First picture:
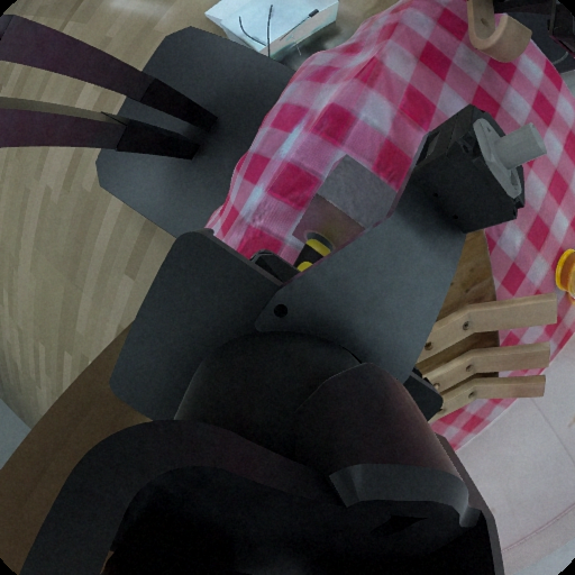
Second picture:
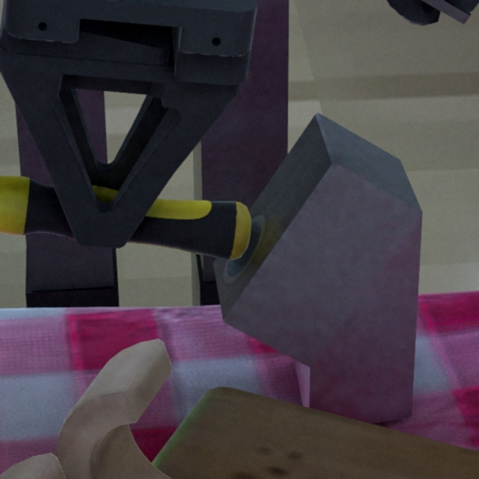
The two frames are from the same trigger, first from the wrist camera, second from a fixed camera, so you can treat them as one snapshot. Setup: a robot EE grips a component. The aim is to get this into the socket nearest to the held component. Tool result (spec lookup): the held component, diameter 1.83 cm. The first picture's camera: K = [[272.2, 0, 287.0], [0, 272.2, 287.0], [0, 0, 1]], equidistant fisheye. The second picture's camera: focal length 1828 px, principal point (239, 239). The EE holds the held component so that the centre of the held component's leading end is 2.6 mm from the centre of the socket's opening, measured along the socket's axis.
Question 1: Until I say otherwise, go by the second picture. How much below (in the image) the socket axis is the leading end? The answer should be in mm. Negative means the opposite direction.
-5.0
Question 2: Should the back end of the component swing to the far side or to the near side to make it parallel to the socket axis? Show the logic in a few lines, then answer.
If it were straight, the component would be seen about 72° from end-on
It's seen about 81° from end-on
Its back end leans 81 - 72 = 9° to the far side, so its leading end points to the near side
So: Near side
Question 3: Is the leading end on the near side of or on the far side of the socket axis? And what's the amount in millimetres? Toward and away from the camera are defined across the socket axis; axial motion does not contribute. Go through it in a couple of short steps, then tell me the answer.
The second picture: leading end at (247, 232), socket at (244, 248)
The first picture: leading end at (322, 244), socket at (319, 242)
Let g be the gap along the axis, d the offset away from the second picture's camera, and s the offset downward in the second picture
s ≈ -5.0 mm
In the second picture it looks 1.4 mm out along the axis: 0.95 g + 0.31 d = 1.4
In the first picture it looks 2.2 mm across the axis (right is positive): -0.96 d + 0.27 s = 2.2
Solving: g = 2.7 mm, d = -3.7 mm
So: Near side, 3.7 mm
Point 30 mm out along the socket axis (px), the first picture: (293, 280)
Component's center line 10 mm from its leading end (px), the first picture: (313, 257)
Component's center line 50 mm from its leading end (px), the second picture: (88, 214)
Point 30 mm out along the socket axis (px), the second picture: (162, 204)
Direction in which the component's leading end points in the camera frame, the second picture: [0.98, 0.11, 0.15]
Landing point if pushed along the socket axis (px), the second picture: (255, 236)
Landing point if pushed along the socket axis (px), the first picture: (325, 241)
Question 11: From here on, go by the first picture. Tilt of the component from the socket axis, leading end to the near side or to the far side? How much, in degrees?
Near side, 23°
